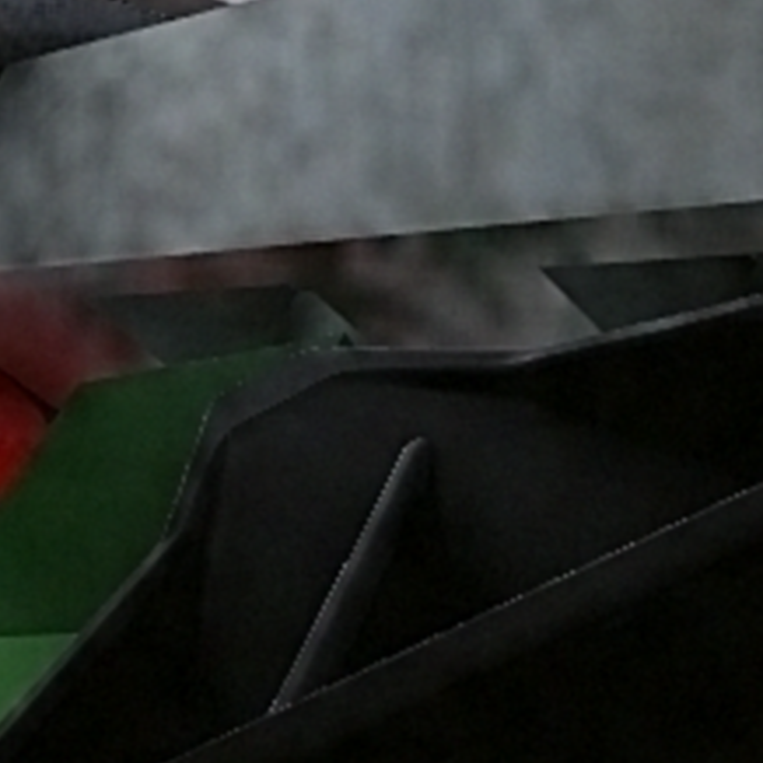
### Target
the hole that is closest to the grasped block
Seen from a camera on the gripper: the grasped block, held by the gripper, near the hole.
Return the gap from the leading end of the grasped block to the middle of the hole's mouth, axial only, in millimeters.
17
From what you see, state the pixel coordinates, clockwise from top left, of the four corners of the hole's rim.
[80, 298], [303, 283], [465, 427], [235, 420]
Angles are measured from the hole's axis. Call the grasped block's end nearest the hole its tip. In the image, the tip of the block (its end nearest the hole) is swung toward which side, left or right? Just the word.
right
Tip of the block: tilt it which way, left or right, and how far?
4° to the left
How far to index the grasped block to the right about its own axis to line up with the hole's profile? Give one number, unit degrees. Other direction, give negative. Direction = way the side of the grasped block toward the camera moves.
-2
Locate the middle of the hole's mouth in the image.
[265, 360]
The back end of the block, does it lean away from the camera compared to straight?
No
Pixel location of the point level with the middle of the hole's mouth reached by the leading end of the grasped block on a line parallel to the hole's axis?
[329, 314]
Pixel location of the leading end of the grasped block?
[268, 447]
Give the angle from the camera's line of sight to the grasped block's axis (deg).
55
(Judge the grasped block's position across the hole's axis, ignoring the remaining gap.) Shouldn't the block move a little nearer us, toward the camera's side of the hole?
No
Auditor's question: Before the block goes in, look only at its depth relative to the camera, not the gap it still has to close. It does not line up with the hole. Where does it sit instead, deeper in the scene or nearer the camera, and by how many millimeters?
Nearer the camera, 22 mm
